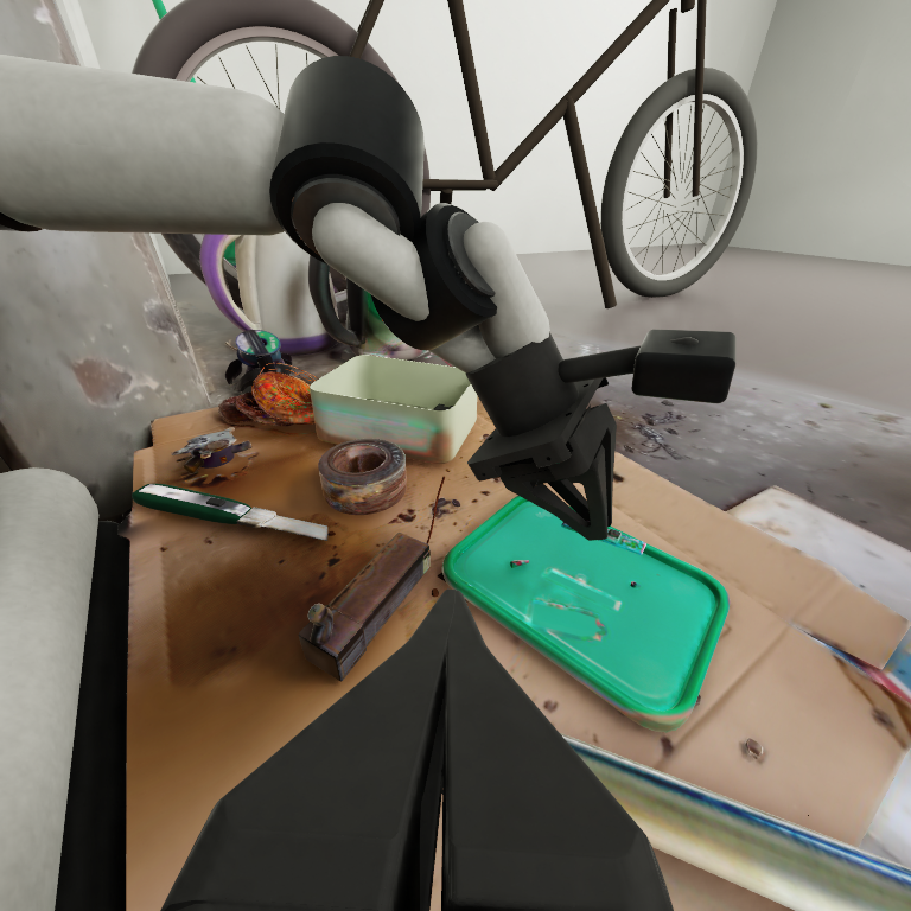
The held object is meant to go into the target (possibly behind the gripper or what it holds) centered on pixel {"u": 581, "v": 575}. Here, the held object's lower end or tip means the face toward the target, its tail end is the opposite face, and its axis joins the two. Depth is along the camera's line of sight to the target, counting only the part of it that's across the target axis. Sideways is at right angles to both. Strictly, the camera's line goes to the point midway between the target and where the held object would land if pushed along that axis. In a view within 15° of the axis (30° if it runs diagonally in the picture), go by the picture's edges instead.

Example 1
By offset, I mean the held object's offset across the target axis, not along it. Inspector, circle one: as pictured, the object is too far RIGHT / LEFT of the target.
Right
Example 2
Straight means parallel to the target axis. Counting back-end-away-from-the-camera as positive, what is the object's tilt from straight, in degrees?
-4 degrees
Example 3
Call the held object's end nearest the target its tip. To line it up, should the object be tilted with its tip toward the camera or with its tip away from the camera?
Tilt it 4° with its tip toward the camera.
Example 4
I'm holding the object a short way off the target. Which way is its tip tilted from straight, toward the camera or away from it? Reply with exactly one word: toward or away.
away
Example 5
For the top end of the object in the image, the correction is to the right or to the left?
right
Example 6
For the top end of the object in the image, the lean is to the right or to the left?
left
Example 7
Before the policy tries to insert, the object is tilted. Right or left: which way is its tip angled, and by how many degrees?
Right, 5 degrees
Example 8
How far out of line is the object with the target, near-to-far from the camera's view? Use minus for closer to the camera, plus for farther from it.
-2.9 mm
